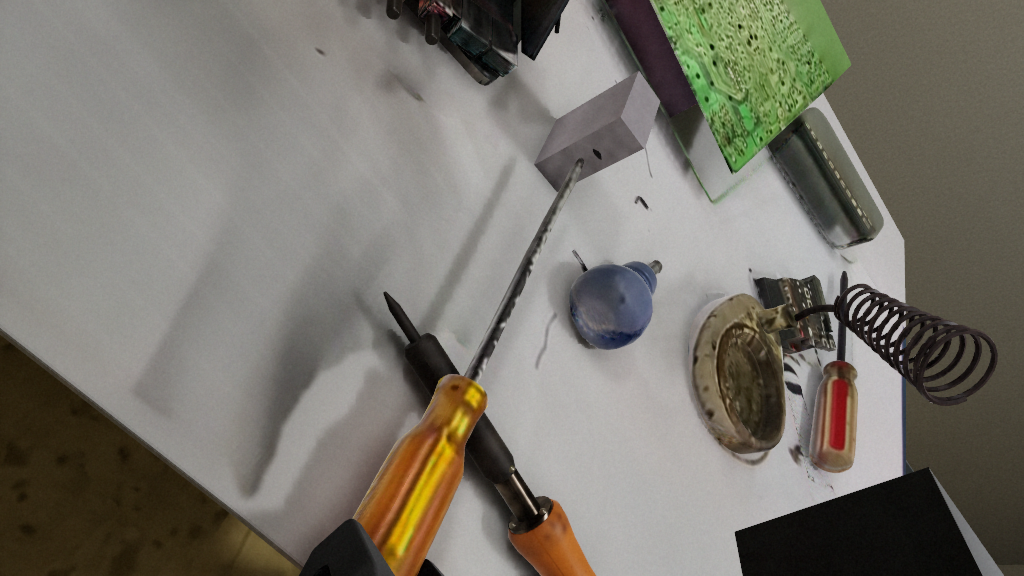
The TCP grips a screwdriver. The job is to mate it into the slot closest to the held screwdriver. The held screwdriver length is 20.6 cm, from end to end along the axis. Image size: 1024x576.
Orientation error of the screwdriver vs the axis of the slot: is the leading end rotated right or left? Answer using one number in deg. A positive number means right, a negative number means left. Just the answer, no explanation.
3

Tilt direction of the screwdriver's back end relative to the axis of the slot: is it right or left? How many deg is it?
left, 3°

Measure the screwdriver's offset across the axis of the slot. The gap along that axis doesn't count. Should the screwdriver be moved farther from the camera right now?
No

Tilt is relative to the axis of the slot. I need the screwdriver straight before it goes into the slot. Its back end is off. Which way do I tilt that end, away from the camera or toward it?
Toward the camera.

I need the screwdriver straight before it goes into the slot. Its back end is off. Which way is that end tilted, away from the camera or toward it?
Away from the camera.
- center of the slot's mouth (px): [597, 154]
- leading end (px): [582, 159]
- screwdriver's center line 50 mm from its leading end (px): [543, 233]
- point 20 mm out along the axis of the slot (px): [586, 180]
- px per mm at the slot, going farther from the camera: 1.9
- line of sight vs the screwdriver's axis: 40°

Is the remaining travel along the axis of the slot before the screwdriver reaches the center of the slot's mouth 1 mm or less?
no
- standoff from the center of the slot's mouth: 4.9 mm
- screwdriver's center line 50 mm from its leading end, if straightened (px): [550, 232]
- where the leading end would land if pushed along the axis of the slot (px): [584, 152]
